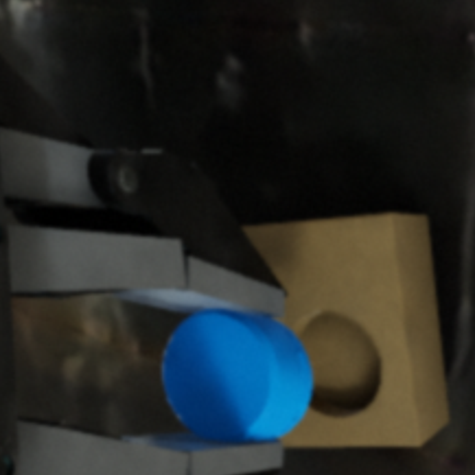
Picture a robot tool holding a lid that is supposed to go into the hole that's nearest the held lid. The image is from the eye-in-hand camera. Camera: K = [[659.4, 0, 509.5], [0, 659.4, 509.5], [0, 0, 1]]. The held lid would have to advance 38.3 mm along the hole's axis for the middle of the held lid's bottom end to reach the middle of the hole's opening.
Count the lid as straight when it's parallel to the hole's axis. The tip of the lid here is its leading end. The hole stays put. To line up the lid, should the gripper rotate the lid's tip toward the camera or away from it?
Rotate the tip 4° toward the camera.
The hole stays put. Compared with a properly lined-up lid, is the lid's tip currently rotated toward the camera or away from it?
The tip is rotated 4° away from the camera.
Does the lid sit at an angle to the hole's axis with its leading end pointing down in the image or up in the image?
Down
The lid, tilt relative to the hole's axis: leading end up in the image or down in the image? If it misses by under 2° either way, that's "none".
Down
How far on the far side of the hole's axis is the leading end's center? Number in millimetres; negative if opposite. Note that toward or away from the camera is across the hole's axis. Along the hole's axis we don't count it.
-1
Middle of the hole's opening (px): (331, 365)
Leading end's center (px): (257, 378)
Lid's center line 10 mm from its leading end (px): (231, 377)
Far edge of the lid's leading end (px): (206, 396)
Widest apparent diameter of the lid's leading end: 126 px
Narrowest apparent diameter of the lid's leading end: 108 px
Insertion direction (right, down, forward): [0.22, -0.38, 0.90]
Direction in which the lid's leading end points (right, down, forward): [0.22, -0.16, 0.96]
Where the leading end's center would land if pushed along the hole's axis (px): (330, 353)
